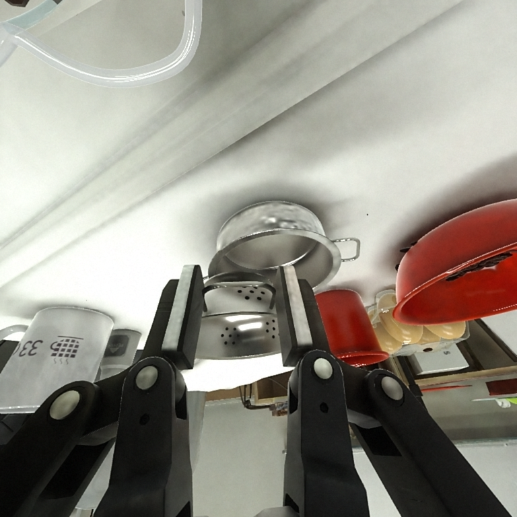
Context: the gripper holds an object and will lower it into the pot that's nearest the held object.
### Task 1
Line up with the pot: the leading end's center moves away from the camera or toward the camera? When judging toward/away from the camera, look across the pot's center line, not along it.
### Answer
toward
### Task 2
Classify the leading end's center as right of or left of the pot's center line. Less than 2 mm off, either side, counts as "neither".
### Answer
left
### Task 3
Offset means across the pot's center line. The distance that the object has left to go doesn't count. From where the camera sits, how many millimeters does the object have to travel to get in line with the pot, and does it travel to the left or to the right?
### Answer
29.4 mm, to the right
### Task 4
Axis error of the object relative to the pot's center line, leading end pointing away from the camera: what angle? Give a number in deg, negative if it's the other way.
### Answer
0
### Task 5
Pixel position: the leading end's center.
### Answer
(238, 290)
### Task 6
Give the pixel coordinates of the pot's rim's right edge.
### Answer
(332, 270)
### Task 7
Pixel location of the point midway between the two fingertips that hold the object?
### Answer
(238, 276)
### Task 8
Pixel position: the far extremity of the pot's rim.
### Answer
(273, 301)
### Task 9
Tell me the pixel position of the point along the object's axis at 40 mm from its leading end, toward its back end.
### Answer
(239, 342)
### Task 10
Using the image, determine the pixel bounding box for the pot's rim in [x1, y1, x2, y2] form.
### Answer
[214, 234, 334, 301]
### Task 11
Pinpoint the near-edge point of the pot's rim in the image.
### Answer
(276, 235)
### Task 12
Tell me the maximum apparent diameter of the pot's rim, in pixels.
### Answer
121 px
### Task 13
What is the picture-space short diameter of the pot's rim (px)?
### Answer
65 px
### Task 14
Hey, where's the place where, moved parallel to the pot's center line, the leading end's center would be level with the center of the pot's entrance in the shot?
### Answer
(238, 286)
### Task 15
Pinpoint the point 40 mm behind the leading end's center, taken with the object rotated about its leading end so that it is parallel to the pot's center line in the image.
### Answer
(239, 342)
